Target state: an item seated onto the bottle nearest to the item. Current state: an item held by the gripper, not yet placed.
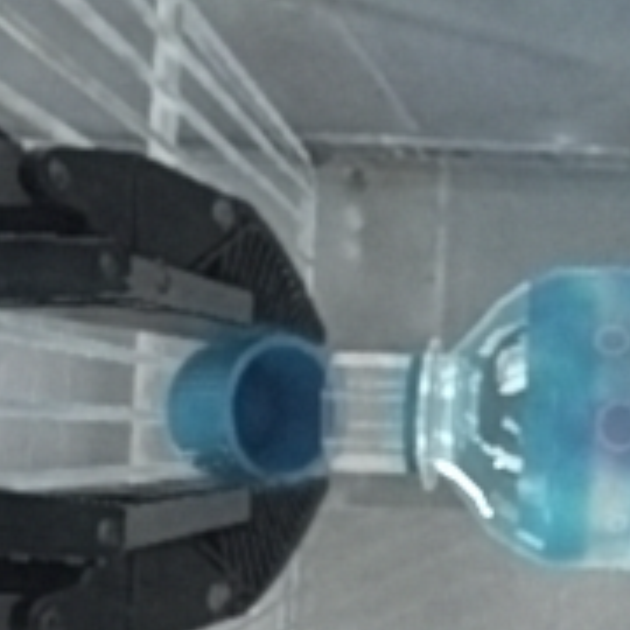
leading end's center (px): [287, 409]
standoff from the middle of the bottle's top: 9.7 mm
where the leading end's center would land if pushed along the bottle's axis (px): [333, 411]
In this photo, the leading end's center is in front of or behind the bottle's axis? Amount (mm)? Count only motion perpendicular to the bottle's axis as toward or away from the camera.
Unclear from this view: somewhere between 13.0 mm in front and 1.0 mm behind. I'd look again from closer, or from another side.
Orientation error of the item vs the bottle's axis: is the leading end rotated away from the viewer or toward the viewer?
toward
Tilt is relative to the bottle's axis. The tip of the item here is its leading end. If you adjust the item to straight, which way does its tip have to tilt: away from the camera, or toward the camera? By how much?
Away from the camera, 32 degrees
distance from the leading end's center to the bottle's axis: 3.1 mm
